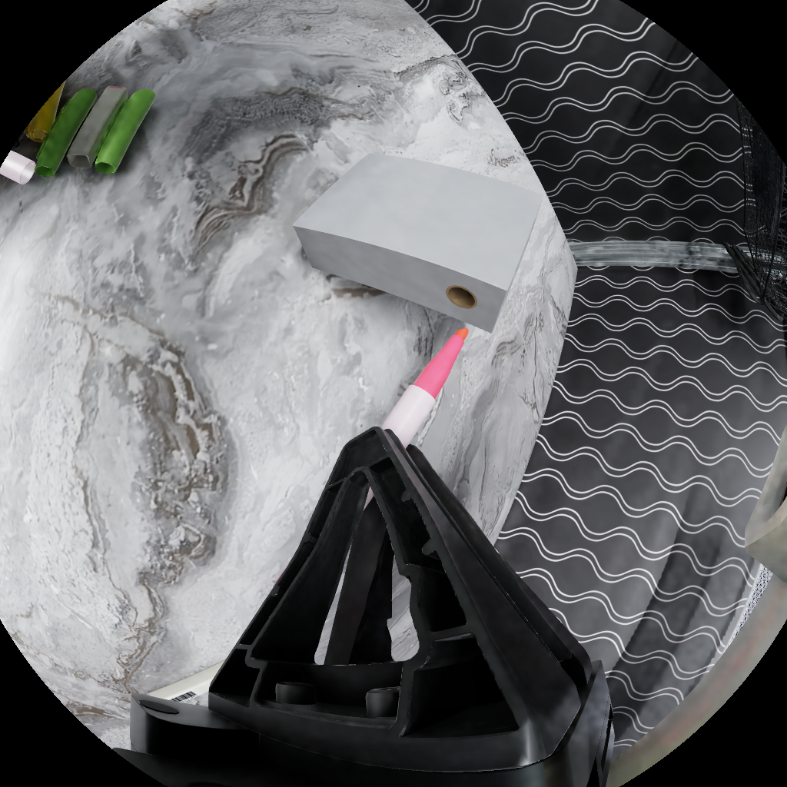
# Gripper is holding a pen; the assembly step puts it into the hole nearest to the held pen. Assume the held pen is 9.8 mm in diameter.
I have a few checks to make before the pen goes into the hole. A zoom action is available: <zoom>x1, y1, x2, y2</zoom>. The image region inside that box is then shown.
<zoom>380, 270, 550, 440</zoom>
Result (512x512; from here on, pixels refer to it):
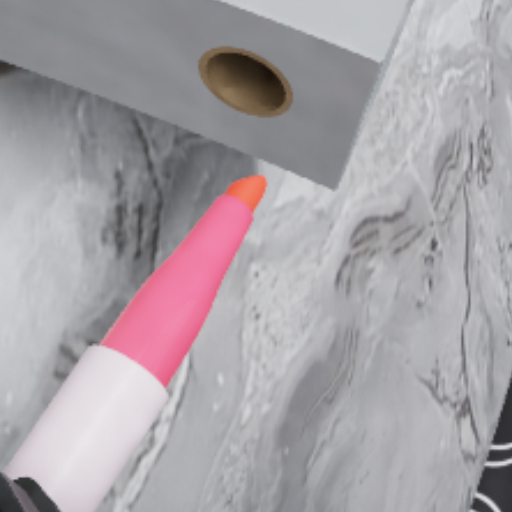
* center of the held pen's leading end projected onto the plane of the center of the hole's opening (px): (295, 92)
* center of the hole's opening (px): (245, 83)
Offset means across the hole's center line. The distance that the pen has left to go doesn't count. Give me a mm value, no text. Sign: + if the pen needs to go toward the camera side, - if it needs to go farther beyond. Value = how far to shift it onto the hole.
-2.9
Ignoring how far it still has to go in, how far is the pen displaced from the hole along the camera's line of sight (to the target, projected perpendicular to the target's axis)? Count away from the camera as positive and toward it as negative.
-2.9 mm
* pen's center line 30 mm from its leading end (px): (113, 394)
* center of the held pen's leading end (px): (255, 176)
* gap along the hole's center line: 13.1 mm
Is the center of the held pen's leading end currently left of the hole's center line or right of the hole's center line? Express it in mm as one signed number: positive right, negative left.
5.8
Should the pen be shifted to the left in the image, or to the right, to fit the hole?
It should be shifted to the left.
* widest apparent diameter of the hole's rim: 86 px
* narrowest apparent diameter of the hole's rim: 49 px
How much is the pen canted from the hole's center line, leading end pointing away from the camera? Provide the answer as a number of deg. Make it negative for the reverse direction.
-1
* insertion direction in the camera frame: [0.46, -0.85, 0.25]
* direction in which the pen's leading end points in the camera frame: [0.55, -0.80, 0.22]
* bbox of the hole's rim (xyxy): [205, 52, 285, 111]
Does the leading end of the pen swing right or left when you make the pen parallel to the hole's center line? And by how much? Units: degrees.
left, 6 degrees
